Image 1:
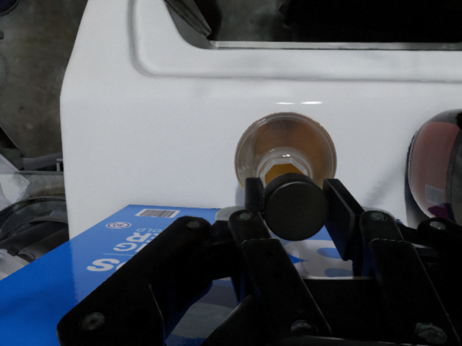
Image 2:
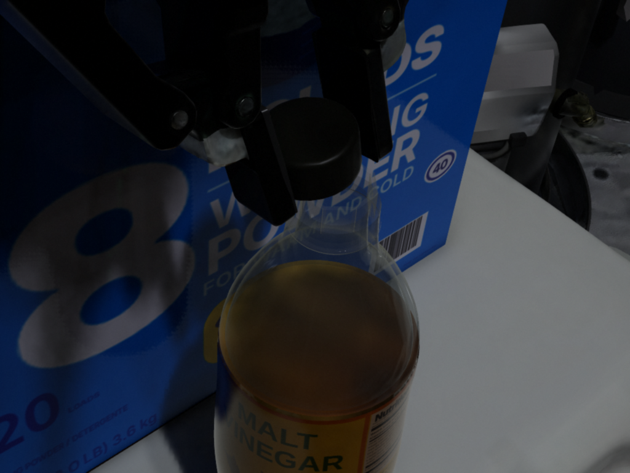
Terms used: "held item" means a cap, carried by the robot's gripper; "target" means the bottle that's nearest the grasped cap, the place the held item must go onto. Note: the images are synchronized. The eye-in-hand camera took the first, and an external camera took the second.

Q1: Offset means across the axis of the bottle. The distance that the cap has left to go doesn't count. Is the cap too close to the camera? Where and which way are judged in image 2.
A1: No.
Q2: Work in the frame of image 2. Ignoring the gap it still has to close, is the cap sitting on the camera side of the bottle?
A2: No
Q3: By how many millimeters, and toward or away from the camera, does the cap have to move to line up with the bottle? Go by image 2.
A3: 3.0 mm toward the camera.
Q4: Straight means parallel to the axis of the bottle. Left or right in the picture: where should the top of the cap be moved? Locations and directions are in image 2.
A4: Right
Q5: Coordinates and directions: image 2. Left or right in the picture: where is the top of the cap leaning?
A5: Left
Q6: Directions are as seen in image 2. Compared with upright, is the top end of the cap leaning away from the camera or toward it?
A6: toward
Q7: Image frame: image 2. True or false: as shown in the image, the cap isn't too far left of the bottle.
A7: False
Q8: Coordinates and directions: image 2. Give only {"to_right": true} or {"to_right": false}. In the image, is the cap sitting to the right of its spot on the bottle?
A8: {"to_right": false}
